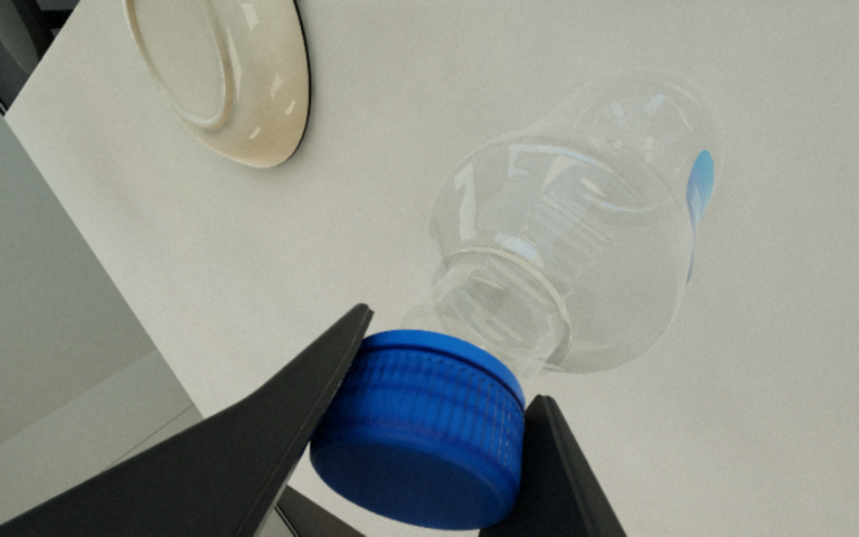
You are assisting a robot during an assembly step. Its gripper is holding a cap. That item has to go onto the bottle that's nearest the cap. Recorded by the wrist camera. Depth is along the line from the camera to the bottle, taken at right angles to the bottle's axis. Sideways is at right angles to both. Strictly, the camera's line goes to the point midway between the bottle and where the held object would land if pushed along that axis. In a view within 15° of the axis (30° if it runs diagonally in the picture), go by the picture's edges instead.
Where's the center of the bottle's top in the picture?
(454, 364)
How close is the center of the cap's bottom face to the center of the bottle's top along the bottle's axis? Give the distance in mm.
7.7 mm
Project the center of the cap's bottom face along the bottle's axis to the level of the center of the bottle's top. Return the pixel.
(453, 363)
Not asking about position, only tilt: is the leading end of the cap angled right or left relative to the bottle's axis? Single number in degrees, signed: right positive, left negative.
-23
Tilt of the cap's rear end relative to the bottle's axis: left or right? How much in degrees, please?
23° right
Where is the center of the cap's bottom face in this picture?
(430, 391)
